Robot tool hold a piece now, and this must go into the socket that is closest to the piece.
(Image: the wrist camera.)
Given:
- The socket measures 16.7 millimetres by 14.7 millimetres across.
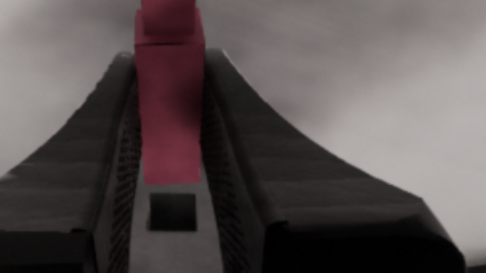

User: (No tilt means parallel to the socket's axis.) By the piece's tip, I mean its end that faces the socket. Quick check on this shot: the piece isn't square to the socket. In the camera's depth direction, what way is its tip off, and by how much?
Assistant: Away from the camera, 9°
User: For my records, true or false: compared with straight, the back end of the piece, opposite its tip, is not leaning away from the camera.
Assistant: True
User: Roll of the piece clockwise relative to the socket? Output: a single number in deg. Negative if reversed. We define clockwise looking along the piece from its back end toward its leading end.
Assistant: -3
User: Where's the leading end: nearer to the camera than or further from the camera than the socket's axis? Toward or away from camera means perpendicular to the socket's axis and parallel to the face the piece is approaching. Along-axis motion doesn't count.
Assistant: Nearer
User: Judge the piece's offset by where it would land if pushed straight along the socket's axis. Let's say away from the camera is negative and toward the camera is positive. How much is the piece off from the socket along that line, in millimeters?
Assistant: +7.5 mm
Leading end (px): (171, 163)
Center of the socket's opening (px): (171, 211)
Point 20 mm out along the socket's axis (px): (170, 167)
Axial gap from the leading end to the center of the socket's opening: 29.7 mm
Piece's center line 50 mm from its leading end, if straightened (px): (167, 14)
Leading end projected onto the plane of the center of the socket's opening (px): (173, 231)
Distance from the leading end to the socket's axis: 7.5 mm
